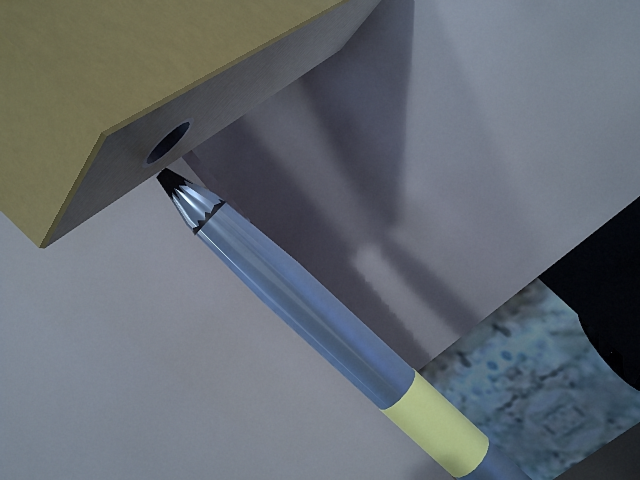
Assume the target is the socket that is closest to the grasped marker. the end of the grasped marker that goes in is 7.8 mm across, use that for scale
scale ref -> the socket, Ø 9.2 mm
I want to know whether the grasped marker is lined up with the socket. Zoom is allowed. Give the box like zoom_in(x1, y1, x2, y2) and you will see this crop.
zoom_in(60, 50, 300, 290)
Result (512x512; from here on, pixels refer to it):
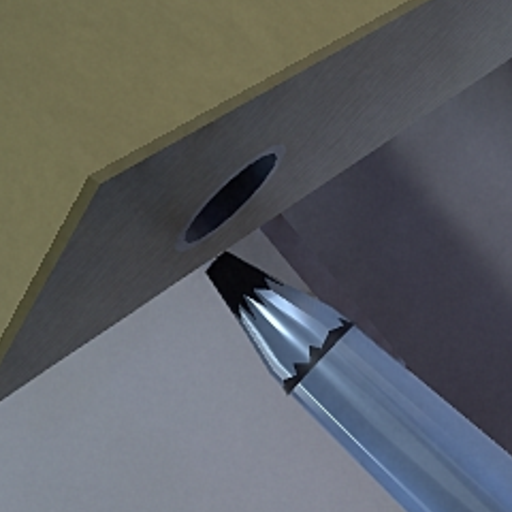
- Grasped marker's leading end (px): (215, 261)
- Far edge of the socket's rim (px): (239, 208)
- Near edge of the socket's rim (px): (221, 187)
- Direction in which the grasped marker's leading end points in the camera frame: [-0.72, -0.68, -0.12]
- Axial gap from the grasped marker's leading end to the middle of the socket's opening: 3 mm
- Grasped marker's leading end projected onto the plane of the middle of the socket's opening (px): (186, 232)

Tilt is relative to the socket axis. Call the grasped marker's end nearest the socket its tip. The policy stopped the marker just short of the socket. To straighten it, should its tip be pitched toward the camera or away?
Its tip should be pitched away from the camera.

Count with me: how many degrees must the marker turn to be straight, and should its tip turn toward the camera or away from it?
4 degrees, away from the camera.

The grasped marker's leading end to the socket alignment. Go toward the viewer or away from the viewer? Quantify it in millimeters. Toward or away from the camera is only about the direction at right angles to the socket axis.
2 mm away

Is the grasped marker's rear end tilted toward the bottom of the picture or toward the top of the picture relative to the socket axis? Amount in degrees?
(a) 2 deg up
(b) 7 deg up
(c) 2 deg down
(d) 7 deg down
a

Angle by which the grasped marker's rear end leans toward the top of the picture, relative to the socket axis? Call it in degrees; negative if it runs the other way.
2
